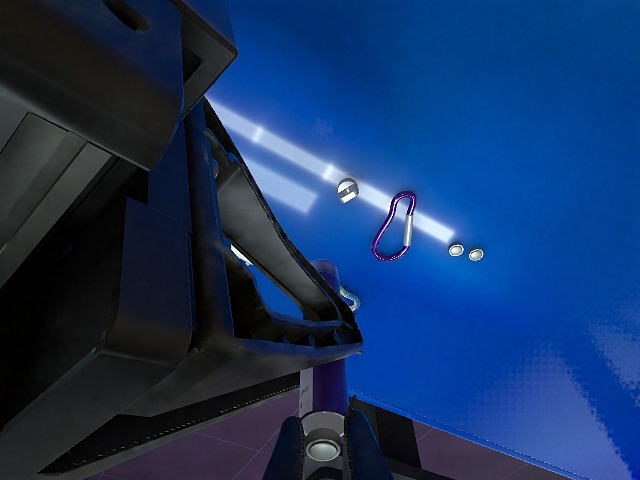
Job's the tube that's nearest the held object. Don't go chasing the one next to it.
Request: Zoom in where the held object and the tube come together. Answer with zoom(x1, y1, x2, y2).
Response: zoom(290, 380, 390, 480)
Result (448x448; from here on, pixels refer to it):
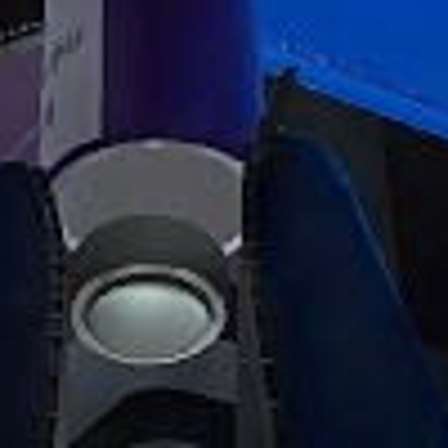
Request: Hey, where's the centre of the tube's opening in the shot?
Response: [155, 205]
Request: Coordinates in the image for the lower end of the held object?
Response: [147, 264]
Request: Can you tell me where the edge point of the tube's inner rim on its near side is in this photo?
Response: [155, 147]
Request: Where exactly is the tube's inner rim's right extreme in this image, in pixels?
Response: [254, 205]
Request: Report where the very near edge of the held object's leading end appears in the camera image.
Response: [147, 210]
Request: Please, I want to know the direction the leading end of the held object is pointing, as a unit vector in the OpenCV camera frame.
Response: [-0.01, -0.47, 0.88]
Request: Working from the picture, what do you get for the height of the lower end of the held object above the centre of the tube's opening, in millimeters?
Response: 2.4 mm
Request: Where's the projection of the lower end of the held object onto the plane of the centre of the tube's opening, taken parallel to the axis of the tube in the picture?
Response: [147, 223]
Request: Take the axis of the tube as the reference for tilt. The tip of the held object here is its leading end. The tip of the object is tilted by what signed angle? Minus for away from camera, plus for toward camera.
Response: -6°
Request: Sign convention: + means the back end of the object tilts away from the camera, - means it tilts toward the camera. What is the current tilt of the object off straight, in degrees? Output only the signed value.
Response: -6
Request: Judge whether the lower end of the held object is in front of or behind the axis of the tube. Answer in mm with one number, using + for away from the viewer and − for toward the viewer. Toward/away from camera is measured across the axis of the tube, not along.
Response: 1.7
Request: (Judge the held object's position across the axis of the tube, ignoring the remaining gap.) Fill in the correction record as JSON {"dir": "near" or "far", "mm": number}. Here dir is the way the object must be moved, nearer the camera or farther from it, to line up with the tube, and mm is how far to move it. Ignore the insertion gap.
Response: {"dir": "near", "mm": 1.7}
